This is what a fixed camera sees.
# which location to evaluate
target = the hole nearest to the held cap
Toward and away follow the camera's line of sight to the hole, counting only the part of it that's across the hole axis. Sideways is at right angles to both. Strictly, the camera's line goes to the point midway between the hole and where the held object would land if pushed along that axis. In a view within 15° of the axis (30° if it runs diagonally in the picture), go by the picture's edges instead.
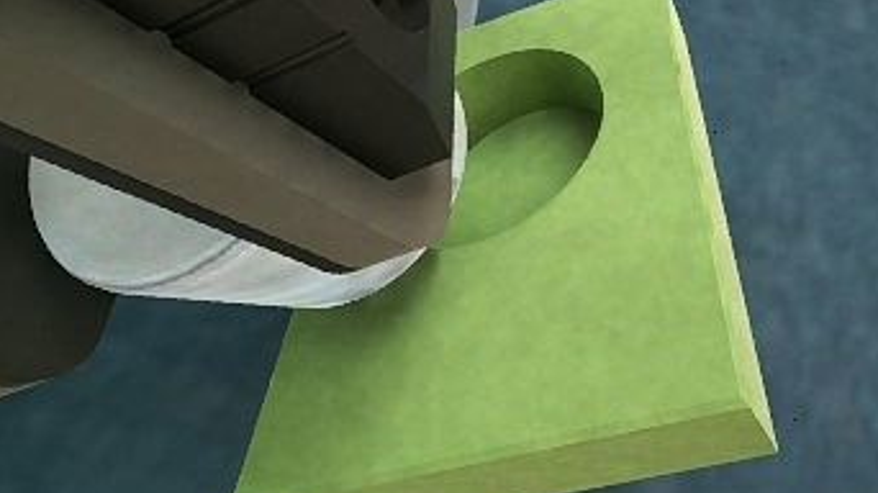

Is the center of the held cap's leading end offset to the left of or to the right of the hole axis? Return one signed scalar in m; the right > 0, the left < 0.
-0.0147
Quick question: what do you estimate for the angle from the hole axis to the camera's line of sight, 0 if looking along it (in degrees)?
53°
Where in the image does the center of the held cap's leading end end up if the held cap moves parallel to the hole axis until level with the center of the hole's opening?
(394, 207)
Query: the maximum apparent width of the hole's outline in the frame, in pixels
261 px
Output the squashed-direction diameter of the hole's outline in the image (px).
158 px
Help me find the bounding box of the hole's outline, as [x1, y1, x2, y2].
[373, 49, 603, 248]
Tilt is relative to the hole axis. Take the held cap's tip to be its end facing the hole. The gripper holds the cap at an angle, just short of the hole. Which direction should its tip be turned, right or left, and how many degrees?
Left, 13 degrees
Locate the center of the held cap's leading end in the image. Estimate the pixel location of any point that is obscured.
(348, 167)
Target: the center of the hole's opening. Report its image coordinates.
(485, 137)
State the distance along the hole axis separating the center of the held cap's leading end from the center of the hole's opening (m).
0.0087 m
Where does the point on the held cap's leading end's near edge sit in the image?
(433, 248)
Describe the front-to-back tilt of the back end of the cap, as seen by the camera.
Leaning toward the camera
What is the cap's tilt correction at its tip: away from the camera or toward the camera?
The tip needs 17° toward the camera.
